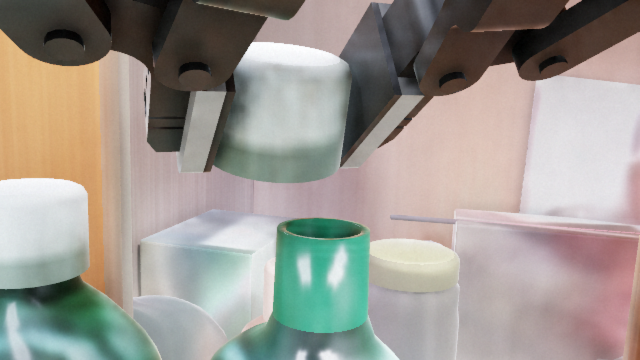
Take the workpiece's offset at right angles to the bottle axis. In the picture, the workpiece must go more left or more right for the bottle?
More right
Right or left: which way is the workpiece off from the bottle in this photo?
It's off to the left.
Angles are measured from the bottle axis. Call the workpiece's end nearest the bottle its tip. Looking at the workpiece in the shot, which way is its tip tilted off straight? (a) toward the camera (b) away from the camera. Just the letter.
b
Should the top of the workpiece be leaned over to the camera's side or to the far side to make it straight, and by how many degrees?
To the far side, 13 degrees.
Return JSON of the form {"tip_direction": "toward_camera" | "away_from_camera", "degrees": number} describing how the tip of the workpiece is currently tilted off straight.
{"tip_direction": "away_from_camera", "degrees": 13}
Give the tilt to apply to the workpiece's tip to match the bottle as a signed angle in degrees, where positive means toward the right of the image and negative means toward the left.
+4°
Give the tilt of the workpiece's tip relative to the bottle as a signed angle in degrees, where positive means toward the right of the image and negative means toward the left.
-4°
